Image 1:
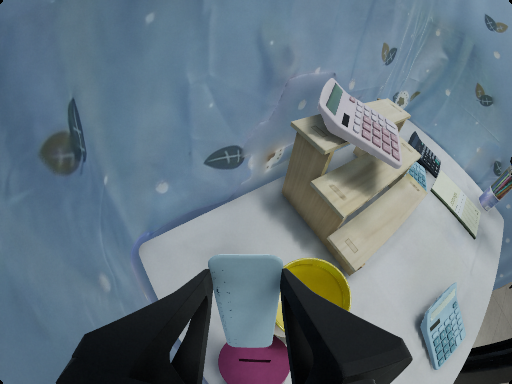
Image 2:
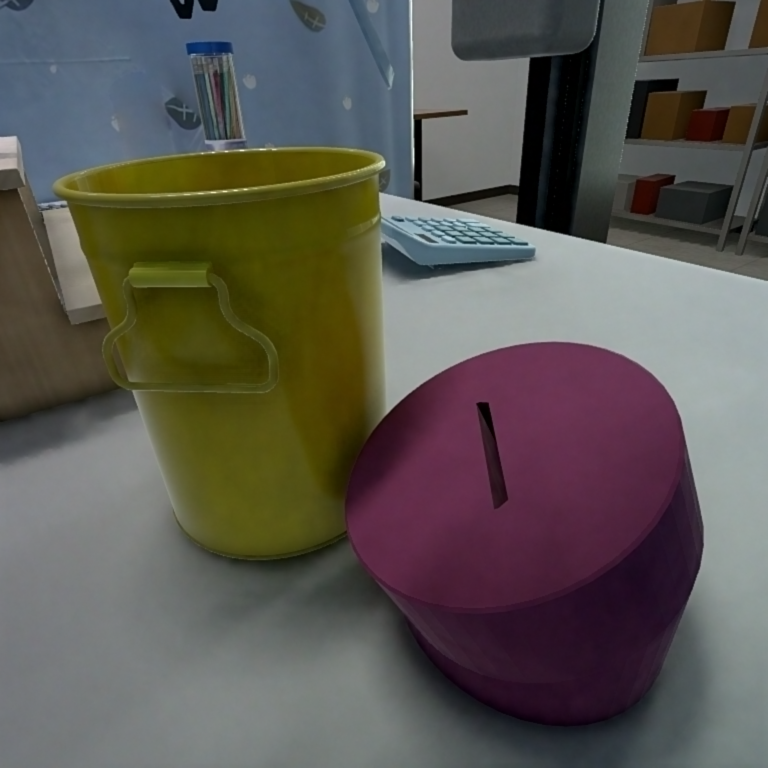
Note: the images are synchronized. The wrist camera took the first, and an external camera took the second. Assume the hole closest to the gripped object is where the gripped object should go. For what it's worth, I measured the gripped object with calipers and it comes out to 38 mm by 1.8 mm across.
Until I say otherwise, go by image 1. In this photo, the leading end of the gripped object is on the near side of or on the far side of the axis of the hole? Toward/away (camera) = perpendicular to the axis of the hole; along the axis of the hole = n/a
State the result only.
near side

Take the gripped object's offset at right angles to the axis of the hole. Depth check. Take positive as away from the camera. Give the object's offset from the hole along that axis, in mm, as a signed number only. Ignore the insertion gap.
-13.4

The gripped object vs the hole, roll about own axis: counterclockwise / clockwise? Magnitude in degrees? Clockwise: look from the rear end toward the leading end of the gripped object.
counterclockwise, 4°

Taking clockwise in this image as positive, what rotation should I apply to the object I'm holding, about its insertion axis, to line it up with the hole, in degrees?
+4°

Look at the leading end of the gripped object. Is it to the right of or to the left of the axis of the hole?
left

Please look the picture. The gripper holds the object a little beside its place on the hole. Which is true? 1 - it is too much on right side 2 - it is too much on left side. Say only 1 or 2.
2

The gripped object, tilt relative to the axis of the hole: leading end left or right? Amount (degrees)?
left, 1°
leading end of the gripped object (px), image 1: (249, 347)
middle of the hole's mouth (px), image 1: (254, 360)
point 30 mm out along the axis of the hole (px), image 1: (253, 353)
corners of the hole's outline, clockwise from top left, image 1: (238, 358), (270, 359), (270, 362), (238, 361)
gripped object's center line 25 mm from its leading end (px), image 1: (249, 336)
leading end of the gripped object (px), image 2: (392, 81)
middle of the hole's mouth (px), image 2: (490, 448)
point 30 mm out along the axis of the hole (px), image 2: (447, 363)
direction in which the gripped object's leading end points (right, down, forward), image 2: [0.45, 0.74, 0.50]
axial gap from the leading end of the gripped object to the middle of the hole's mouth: 87.8 mm
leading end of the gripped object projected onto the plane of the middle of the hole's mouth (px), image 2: (542, 435)
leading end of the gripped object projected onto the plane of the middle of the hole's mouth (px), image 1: (252, 370)

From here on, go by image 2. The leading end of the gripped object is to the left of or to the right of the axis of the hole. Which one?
right

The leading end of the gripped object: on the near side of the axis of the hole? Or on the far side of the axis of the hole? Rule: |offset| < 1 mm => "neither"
near side

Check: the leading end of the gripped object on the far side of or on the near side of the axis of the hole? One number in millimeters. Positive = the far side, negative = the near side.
-3.1
